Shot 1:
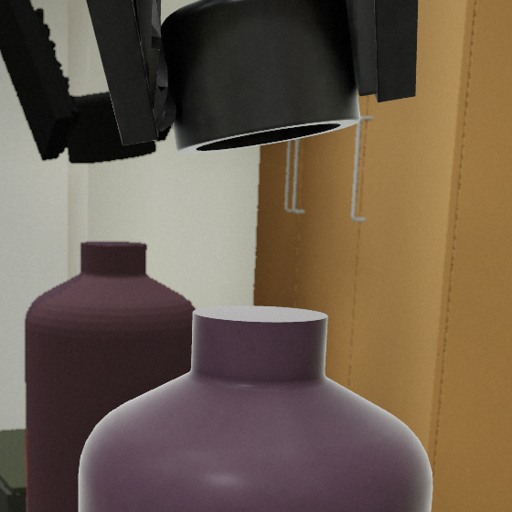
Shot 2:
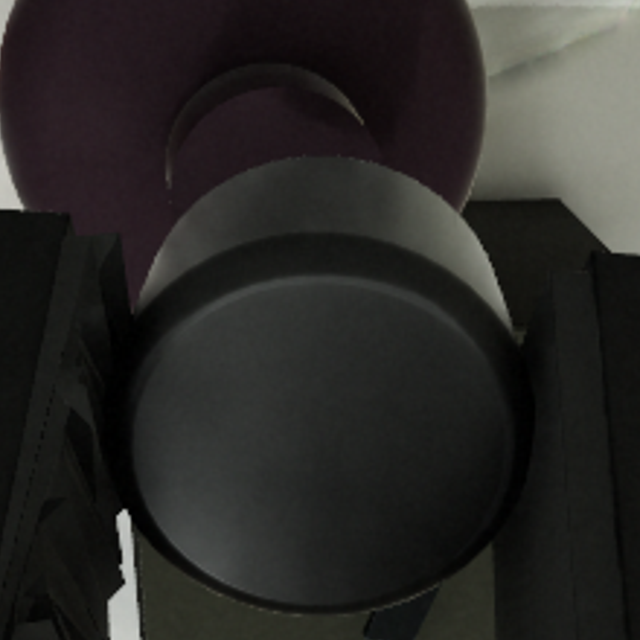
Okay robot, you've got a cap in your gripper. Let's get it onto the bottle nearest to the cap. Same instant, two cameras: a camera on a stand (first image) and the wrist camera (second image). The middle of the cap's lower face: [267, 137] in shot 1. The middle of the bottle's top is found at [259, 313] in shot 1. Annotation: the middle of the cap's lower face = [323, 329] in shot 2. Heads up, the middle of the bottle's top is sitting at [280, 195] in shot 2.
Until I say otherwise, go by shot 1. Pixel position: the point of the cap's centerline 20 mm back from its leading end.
[252, 24]

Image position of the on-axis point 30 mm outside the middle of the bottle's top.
[266, 152]

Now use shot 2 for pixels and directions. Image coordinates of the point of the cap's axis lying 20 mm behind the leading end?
[320, 433]

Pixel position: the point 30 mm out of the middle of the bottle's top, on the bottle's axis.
[320, 302]

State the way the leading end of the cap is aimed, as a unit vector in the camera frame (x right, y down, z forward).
[-0.03, -0.45, 0.89]

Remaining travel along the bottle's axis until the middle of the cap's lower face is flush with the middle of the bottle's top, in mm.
32.7 mm

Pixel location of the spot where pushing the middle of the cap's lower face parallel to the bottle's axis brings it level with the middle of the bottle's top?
[279, 208]

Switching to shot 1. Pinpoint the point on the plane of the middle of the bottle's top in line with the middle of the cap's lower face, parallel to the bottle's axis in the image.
[260, 314]

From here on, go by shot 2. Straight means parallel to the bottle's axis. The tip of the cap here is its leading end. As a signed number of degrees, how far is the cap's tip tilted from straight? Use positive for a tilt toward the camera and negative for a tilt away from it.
-6°

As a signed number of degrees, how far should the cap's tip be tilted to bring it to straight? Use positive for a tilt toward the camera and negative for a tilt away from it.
+6°

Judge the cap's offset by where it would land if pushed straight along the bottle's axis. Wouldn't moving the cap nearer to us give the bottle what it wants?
Yes

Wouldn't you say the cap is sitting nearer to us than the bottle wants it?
No

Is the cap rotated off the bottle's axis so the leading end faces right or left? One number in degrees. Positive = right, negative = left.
+9
